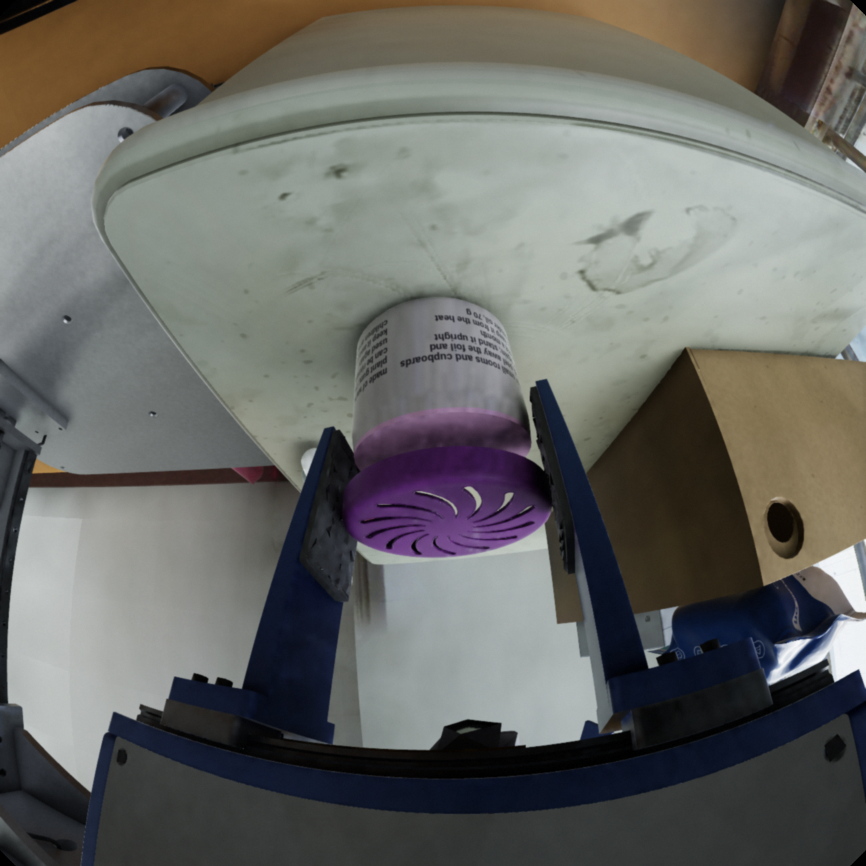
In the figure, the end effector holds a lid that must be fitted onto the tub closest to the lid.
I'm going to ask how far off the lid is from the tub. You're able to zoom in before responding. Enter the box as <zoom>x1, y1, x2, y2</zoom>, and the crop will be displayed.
<zoom>260, 220, 620, 580</zoom>
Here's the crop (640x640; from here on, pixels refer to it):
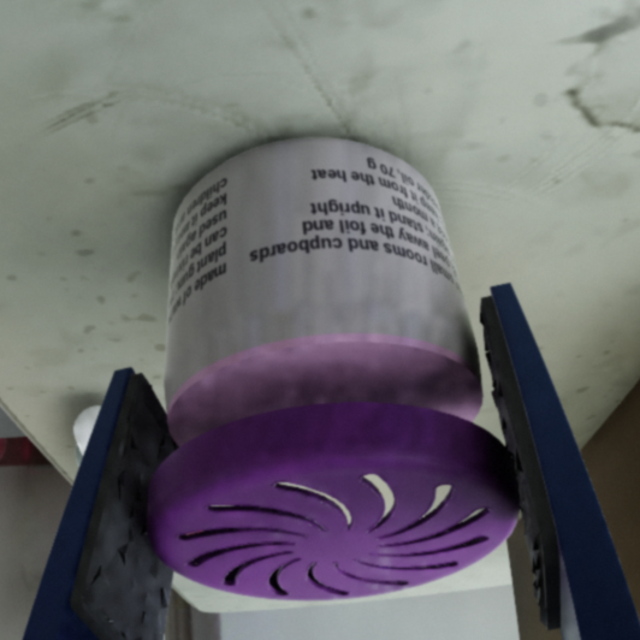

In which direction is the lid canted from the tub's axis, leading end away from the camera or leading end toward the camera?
Away

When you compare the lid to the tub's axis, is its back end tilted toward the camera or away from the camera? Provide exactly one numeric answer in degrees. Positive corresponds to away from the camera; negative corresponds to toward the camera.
-7

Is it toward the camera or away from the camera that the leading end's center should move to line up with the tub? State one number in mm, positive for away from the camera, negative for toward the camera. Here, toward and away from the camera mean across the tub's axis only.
+0.5

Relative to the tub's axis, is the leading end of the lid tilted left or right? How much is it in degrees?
Right, 1°
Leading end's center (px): (332, 502)
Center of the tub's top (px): (326, 422)
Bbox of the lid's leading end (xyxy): [148, 402, 513, 566]
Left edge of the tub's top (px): (170, 437)
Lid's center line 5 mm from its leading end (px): (334, 529)
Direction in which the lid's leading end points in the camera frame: [-0.05, -0.82, 0.57]
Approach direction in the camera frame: [-0.08, -0.88, 0.46]
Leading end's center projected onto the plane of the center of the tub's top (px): (324, 421)
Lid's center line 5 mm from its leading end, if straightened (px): (335, 530)
